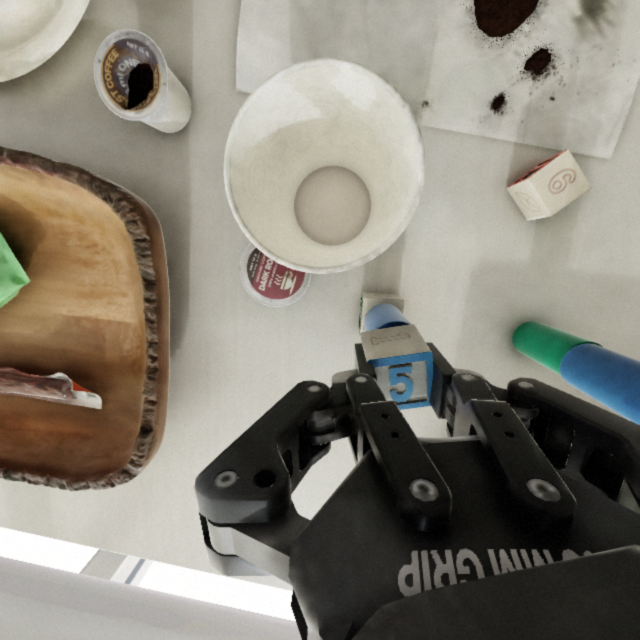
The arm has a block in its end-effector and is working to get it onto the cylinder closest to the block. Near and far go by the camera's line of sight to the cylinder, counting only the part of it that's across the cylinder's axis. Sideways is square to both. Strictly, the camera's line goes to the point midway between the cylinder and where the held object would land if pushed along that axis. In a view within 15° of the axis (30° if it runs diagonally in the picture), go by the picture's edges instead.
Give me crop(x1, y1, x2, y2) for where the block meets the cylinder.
crop(320, 260, 460, 400)
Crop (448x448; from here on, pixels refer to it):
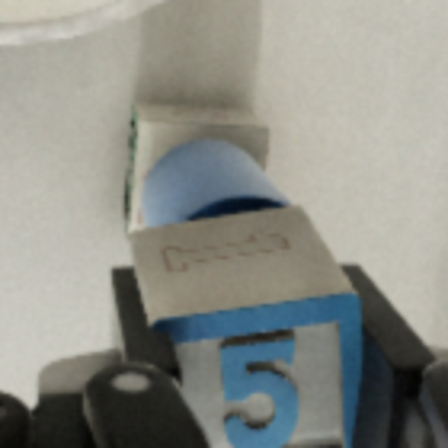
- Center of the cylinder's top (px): [244, 277]
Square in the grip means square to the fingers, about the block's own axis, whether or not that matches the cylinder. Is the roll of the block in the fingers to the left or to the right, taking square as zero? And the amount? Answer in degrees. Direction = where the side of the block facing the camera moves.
Left, 8°
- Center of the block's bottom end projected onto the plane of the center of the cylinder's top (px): [219, 286]
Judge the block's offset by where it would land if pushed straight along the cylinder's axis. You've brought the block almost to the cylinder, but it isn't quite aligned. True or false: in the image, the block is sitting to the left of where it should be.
True
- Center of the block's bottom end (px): [222, 295]
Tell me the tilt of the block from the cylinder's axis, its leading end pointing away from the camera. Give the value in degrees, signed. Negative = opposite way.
-11
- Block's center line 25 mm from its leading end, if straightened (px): [245, 348]
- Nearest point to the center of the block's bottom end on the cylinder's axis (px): [249, 286]
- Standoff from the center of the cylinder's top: 5.2 mm
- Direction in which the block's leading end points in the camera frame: [0.02, -0.38, 0.92]
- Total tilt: 11°
